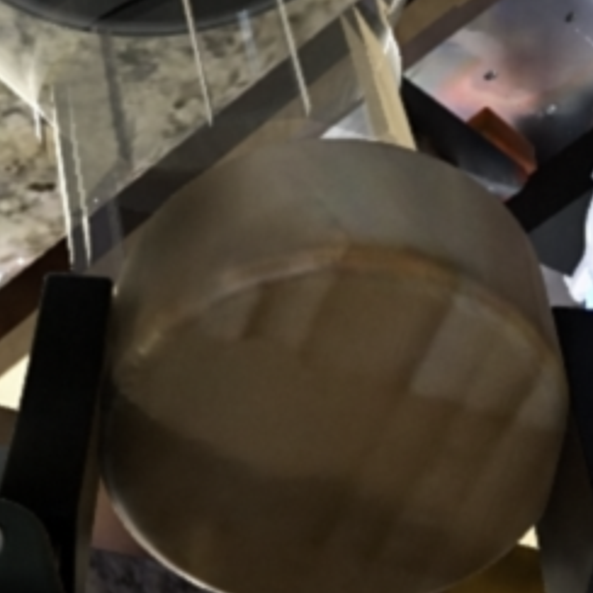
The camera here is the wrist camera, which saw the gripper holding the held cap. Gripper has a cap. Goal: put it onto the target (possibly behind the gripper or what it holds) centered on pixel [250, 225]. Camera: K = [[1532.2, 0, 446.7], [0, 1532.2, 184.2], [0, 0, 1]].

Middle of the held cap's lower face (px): (333, 318)
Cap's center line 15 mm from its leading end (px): (335, 404)
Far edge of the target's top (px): (274, 317)
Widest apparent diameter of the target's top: 359 px
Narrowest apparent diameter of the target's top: 206 px
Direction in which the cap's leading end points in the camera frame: [-0.08, -0.54, 0.84]
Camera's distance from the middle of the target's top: 18.6 cm
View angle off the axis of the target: 54.8°
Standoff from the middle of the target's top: 15.3 mm
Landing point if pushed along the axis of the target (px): (306, 213)

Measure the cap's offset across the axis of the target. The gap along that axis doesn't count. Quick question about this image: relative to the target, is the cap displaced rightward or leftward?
It's displaced rightward.

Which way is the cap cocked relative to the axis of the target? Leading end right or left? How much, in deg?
8.0° right

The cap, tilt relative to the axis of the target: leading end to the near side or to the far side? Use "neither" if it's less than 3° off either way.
Far side
